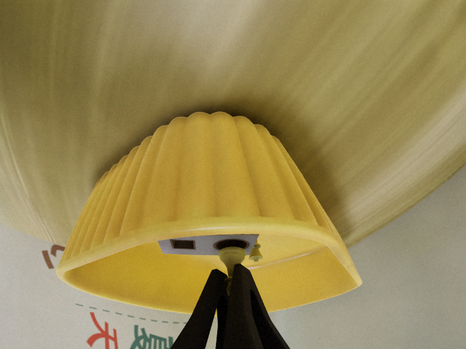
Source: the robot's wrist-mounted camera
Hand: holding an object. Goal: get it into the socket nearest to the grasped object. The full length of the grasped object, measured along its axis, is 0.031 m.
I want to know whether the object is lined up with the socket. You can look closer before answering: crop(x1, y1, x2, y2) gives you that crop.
crop(170, 210, 270, 310)
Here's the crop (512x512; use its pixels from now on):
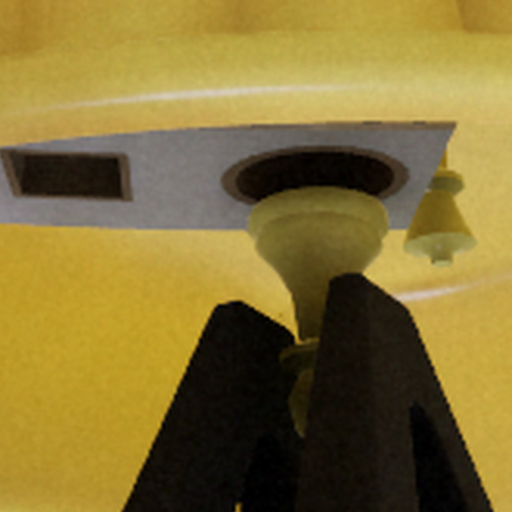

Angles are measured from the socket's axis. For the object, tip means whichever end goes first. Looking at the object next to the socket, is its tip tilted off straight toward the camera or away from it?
Its tip is tilted off away from the camera.

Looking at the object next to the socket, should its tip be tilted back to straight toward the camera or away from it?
Its tip should be tilted back toward the camera.

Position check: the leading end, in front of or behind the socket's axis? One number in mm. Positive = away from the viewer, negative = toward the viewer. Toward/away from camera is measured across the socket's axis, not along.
4.4

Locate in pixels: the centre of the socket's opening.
(315, 181)

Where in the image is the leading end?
(317, 216)

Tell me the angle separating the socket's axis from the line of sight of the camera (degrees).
68 deg

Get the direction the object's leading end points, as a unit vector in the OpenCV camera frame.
[-0.05, -0.70, 0.72]

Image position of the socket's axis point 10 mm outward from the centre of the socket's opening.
(318, 260)

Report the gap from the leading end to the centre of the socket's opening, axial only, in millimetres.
2.9 mm

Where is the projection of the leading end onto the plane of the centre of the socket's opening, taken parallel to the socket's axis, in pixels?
(316, 194)

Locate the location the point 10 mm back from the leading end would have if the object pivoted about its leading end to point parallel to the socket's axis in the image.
(321, 294)

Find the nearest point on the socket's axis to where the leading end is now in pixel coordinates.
(316, 203)
